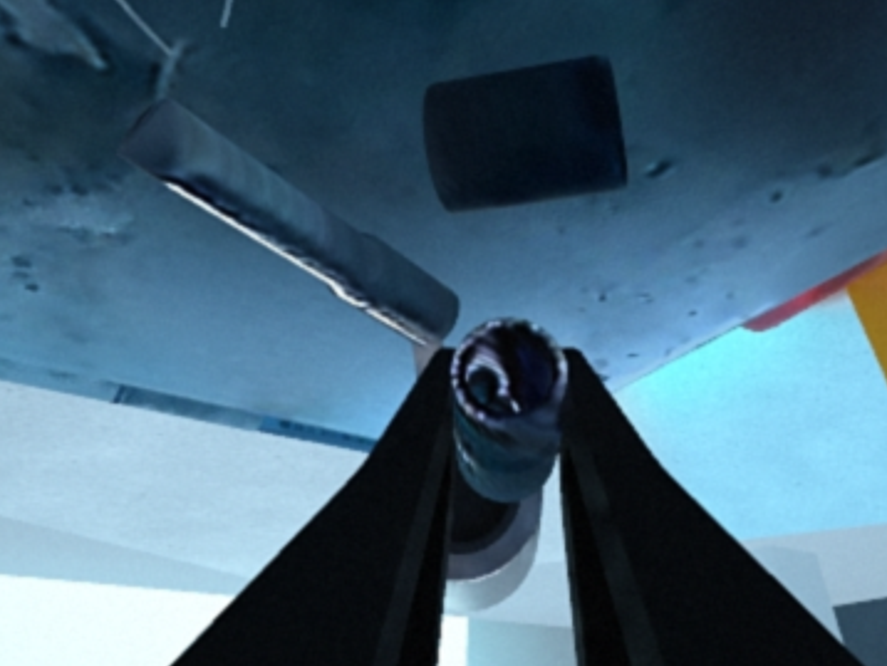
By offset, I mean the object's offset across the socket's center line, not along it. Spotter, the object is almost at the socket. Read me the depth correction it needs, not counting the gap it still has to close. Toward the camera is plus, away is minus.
-9 mm

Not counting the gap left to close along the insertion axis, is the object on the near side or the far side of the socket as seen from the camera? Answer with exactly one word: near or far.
near

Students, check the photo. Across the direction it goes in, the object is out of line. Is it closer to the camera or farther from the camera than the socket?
Closer

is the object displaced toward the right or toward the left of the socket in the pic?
toward the right

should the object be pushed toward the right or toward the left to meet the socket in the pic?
toward the left

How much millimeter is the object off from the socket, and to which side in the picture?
10 mm to the right
